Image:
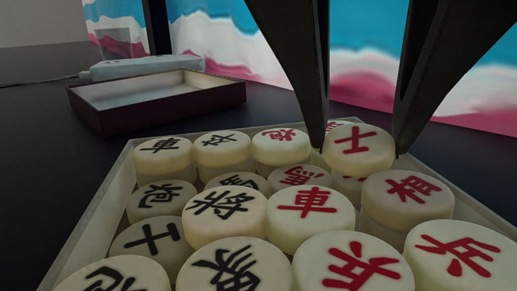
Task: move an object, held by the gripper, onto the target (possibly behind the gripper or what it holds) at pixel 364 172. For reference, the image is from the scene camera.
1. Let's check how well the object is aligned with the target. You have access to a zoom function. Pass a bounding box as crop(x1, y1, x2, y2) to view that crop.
crop(300, 90, 440, 230)
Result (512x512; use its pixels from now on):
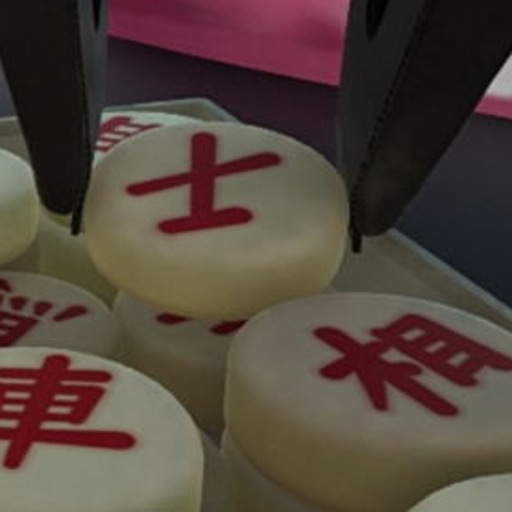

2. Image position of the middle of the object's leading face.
(209, 249)

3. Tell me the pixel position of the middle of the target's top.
(235, 303)

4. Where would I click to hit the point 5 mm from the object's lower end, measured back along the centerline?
(212, 211)

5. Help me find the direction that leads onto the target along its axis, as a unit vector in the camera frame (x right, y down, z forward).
[0.05, 0.92, 0.38]

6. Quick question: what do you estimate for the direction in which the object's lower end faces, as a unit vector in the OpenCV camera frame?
[0.10, 0.82, 0.56]

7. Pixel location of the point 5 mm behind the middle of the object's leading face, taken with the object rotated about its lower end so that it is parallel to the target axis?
(212, 207)

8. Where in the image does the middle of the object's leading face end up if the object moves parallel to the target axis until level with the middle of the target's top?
(205, 302)

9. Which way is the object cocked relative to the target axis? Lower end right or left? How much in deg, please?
Left, 0.7°

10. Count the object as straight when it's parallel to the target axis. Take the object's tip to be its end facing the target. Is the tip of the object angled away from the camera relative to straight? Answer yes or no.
yes

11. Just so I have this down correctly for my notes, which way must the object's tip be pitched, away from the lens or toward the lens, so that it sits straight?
Toward

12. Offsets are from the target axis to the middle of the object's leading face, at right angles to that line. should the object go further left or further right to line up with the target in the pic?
further right

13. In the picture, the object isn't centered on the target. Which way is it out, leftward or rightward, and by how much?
Leftward, 3 mm

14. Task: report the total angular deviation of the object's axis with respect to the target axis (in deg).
12.1°
